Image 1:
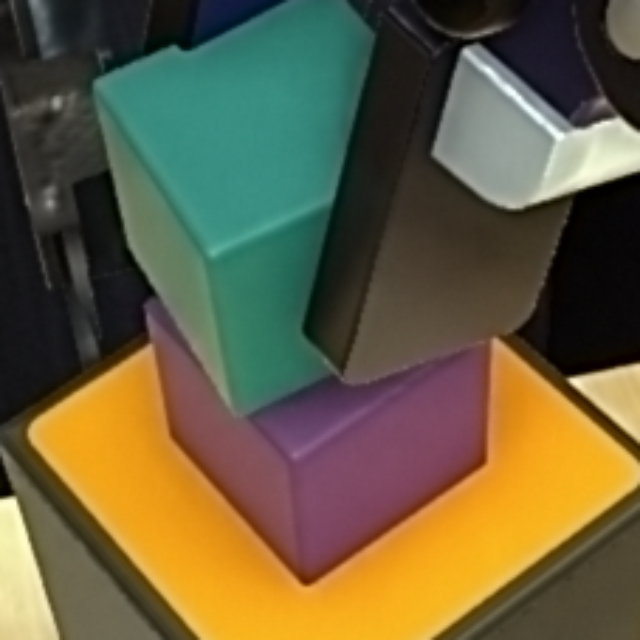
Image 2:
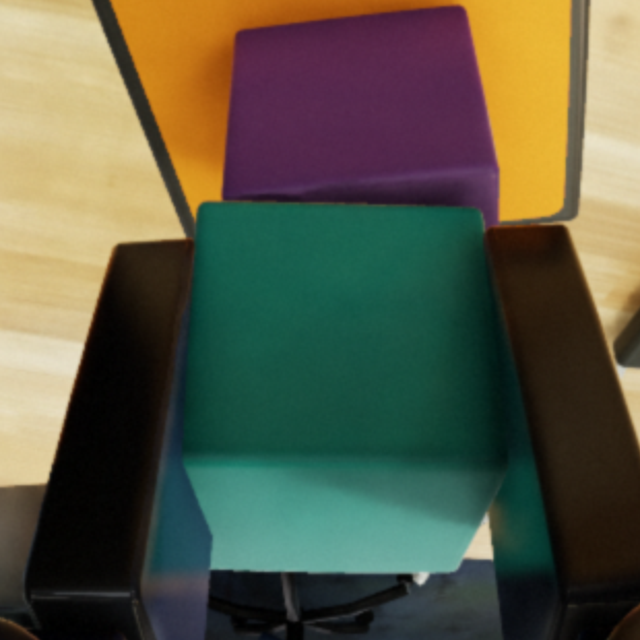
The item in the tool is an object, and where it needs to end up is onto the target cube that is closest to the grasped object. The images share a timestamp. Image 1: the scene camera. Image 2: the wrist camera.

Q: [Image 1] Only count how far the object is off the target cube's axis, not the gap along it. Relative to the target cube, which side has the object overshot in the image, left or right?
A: Left

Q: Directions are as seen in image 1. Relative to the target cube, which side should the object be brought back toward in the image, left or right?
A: Right

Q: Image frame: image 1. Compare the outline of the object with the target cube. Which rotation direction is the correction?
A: Counterclockwise

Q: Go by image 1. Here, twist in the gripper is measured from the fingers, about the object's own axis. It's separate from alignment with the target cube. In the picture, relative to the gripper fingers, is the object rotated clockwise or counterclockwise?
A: It's rotated clockwise.

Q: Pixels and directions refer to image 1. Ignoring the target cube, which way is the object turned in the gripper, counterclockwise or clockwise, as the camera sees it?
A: It's turned clockwise in the gripper.

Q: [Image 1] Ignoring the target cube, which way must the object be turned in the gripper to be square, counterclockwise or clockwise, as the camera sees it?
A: It must be turned counterclockwise in the gripper.

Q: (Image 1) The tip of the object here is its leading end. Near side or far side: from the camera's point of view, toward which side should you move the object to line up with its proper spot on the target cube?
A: Near side

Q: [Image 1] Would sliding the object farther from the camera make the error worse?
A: Yes

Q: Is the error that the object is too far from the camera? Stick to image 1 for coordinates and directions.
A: Yes
